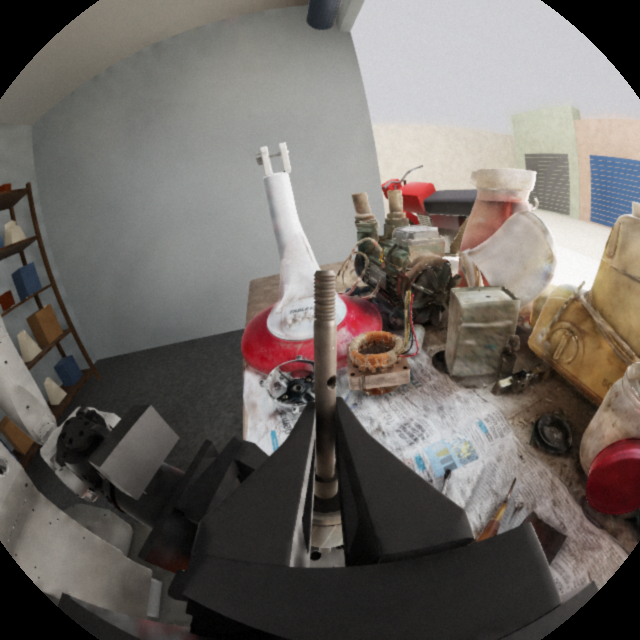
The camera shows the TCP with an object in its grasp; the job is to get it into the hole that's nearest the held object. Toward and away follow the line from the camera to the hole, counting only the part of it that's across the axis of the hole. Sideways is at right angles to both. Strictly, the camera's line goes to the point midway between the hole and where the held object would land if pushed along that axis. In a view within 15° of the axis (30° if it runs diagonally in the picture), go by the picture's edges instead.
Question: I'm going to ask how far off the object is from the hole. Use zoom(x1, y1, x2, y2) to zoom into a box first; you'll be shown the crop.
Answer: zoom(280, 500, 380, 600)
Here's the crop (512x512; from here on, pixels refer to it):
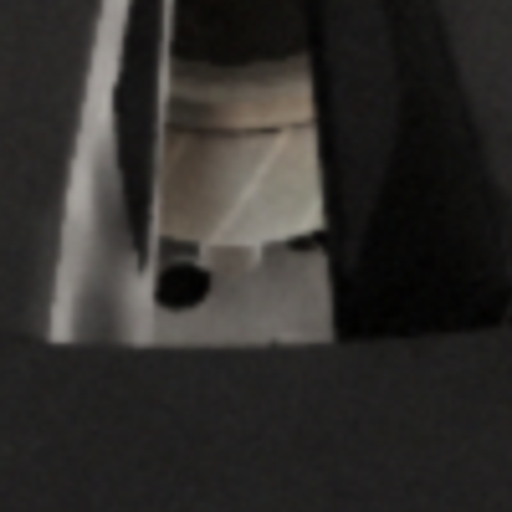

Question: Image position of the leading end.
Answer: [230, 251]

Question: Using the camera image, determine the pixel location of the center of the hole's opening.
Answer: [179, 282]

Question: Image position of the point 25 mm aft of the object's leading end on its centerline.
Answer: [231, 157]

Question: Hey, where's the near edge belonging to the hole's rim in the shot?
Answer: [197, 304]

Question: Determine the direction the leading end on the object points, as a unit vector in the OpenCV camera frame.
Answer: [0.01, 0.98, 0.21]

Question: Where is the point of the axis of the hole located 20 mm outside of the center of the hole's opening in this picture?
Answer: [148, 250]

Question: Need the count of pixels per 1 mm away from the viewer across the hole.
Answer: 6.9

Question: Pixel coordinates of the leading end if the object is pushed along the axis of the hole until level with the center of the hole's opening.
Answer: [236, 259]

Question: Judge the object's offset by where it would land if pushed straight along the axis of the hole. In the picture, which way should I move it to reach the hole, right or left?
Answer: left

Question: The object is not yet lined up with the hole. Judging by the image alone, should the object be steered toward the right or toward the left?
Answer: Toward the left

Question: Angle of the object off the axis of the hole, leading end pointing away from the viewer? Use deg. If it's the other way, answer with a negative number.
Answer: -7

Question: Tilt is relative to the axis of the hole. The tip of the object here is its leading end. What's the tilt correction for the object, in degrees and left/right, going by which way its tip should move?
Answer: 16° right

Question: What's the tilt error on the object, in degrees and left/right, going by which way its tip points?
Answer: 16° left

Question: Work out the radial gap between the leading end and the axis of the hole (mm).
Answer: 8
